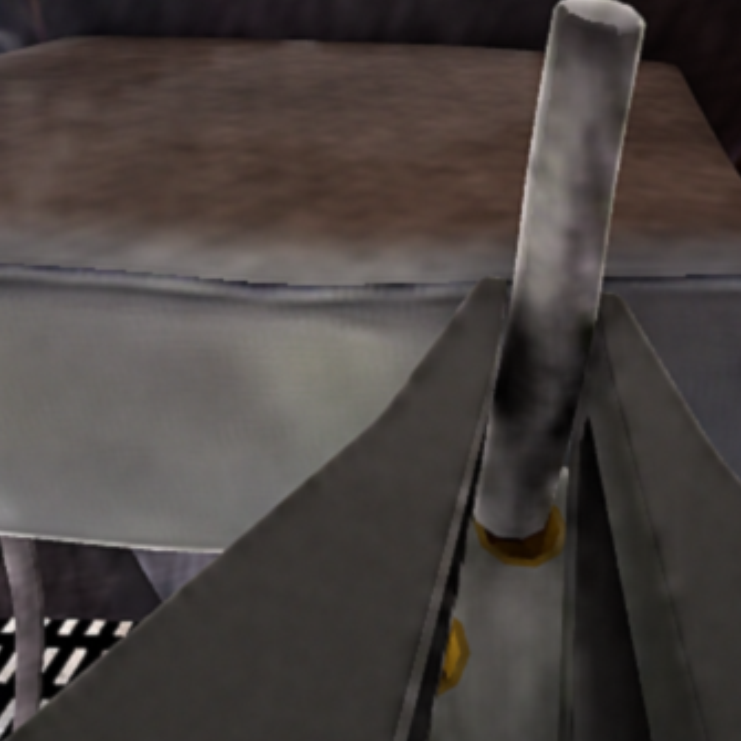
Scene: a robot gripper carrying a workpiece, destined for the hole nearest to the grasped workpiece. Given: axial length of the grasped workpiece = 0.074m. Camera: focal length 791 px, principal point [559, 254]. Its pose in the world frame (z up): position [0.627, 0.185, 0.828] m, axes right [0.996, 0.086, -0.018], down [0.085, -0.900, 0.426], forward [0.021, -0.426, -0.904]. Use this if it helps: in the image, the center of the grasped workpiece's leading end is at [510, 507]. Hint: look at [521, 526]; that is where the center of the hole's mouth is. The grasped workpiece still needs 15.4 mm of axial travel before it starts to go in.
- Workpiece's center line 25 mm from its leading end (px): [534, 388]
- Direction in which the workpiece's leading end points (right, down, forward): [-0.16, 0.79, 0.60]
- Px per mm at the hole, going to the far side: 5.4
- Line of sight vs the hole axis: 34 deg
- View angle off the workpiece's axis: 35 deg
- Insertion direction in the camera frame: [-0.17, 0.78, 0.60]
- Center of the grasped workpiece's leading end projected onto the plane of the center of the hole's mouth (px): [497, 565]
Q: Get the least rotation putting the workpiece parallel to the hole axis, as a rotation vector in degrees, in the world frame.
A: [0, 0, 0]
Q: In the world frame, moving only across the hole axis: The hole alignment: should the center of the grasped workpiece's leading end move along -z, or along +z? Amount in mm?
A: 7 mm -z
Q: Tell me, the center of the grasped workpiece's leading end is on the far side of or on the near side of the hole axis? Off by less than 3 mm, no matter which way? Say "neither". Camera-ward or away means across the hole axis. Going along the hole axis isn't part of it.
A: Near side
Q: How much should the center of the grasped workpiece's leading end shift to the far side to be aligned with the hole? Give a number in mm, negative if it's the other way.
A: 8
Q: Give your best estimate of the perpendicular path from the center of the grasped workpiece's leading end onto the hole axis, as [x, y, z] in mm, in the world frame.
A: [3.2, 1.3, -7.3]
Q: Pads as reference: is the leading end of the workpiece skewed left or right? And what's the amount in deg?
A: 1 deg left
